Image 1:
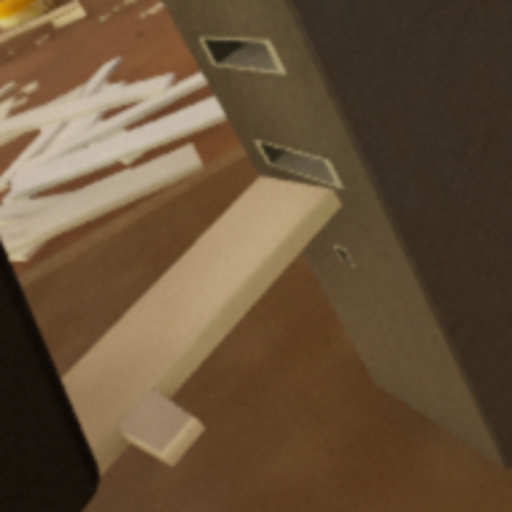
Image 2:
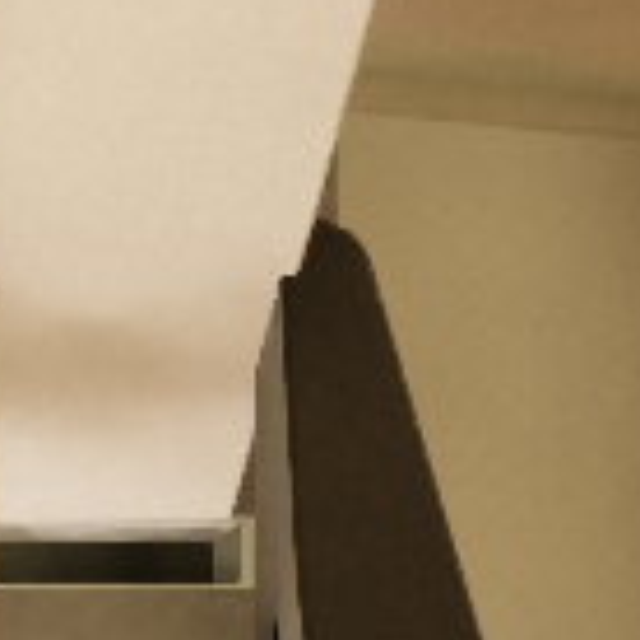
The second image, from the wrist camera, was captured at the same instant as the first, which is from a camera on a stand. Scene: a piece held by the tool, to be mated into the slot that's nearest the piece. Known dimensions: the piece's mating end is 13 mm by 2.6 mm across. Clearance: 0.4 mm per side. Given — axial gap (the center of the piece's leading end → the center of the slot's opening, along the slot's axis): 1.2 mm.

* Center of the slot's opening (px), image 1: [295, 162]
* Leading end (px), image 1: [299, 188]
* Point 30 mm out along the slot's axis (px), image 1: [75, 338]
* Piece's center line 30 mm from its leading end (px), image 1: [108, 395]
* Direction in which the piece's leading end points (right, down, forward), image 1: [0.63, -0.66, 0.41]
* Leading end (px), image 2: [110, 497]
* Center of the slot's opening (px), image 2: [114, 552]
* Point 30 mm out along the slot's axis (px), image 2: [189, 489]
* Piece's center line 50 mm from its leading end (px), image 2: [119, 247]
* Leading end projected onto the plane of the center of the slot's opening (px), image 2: [108, 500]
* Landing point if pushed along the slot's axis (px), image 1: [307, 182]
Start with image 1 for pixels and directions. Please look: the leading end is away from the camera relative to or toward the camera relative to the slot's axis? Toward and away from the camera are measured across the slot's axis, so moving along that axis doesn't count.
Away
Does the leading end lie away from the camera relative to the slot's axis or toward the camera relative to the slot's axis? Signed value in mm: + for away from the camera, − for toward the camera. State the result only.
1.1
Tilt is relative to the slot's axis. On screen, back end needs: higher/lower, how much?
Higher, 7°
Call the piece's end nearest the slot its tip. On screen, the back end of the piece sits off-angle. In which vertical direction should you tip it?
Up
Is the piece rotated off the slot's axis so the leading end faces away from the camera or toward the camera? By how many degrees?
Away, 3°
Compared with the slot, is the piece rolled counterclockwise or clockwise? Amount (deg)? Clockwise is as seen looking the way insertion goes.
0°
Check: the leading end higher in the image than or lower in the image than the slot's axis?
Lower
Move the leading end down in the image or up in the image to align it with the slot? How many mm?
Up, 2.6 mm
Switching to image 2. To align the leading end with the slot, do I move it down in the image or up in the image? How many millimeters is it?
Down, 2.8 mm
